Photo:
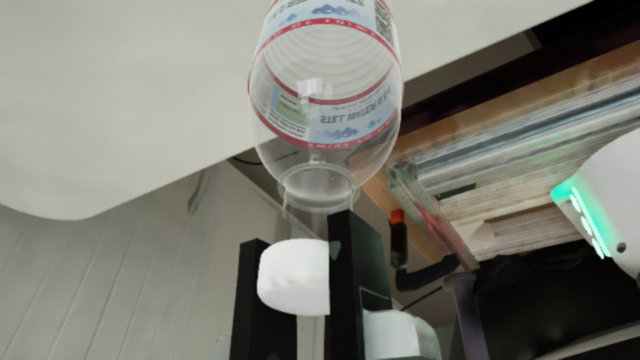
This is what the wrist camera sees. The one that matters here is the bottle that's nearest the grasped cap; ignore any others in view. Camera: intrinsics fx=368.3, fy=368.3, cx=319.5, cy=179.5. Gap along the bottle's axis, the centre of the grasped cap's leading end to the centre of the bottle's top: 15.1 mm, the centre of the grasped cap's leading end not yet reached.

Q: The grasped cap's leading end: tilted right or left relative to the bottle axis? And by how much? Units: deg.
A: right, 1 degree

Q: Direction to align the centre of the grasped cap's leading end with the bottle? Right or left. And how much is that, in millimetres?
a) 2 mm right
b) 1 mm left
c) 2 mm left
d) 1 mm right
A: a

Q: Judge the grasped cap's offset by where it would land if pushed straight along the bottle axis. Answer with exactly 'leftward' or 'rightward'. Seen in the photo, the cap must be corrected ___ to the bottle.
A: rightward

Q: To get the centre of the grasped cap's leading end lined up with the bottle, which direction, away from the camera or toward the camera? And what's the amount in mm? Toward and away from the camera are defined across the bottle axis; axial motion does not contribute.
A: toward, 2 mm

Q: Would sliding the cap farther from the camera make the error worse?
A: Yes
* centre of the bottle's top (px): (317, 216)
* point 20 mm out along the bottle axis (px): (314, 275)
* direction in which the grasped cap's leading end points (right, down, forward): [0.05, -0.77, 0.63]
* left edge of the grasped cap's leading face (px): (261, 259)
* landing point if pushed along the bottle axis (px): (311, 218)
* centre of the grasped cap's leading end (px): (308, 262)
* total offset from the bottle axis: 3 mm
